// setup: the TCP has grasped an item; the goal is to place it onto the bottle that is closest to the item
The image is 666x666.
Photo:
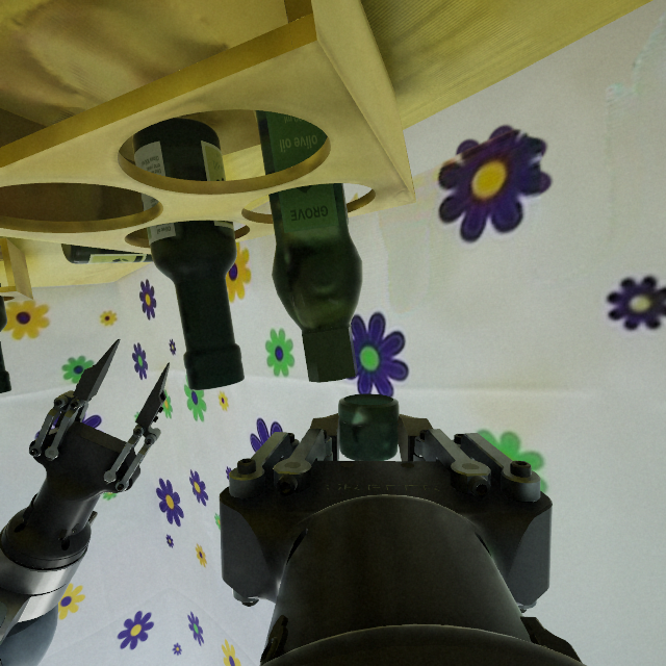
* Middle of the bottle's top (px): (333, 377)
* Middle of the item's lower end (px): (368, 399)
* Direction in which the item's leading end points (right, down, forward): [-0.01, -1.00, -0.07]
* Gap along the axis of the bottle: 13.9 mm
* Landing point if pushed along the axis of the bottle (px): (364, 372)
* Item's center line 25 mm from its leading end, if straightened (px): (375, 445)
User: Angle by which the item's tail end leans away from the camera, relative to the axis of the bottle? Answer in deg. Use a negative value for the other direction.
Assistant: 1
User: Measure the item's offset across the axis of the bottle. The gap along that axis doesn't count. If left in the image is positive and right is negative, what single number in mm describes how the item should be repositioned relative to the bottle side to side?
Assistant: +16.3 mm
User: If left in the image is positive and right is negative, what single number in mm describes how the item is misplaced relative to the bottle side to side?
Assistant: -16.3 mm
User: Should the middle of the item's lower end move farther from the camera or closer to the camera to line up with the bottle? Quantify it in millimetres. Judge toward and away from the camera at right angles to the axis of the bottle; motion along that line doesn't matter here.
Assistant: Hard to tell from this view: somewhere between 4.0 mm closer and 11.0 mm farther. I'd look again from closer, or from another side.
